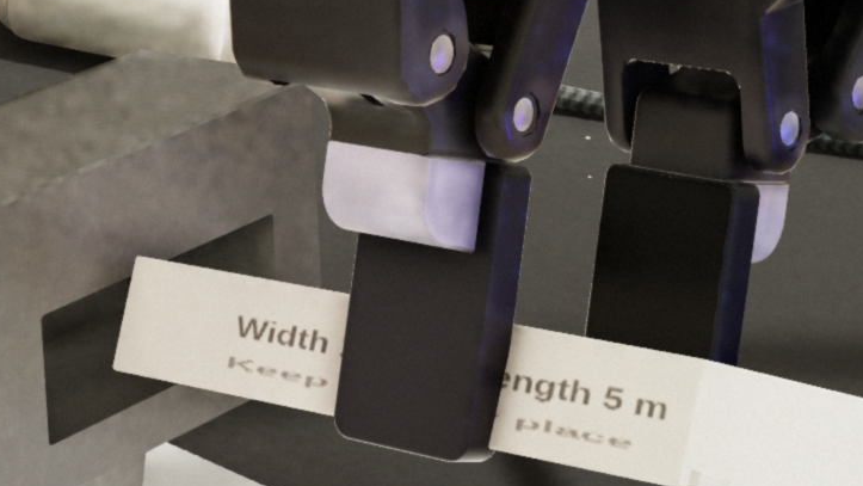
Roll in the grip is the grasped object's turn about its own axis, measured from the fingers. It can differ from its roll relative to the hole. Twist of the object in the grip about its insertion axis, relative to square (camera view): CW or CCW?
CW
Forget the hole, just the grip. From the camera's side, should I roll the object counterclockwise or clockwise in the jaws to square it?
counterclockwise
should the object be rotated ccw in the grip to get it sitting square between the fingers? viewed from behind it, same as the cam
yes
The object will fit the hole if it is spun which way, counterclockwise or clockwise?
counterclockwise
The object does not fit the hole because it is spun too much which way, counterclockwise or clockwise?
clockwise
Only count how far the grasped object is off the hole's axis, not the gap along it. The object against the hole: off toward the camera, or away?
away
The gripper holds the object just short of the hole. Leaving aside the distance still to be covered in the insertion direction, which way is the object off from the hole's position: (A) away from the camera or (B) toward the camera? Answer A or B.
A
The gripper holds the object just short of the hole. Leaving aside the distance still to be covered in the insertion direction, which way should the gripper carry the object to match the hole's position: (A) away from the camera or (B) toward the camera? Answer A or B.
B
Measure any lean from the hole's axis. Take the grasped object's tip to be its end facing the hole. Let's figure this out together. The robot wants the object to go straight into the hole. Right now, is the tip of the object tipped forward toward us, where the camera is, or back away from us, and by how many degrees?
Back away from us, 4 degrees.
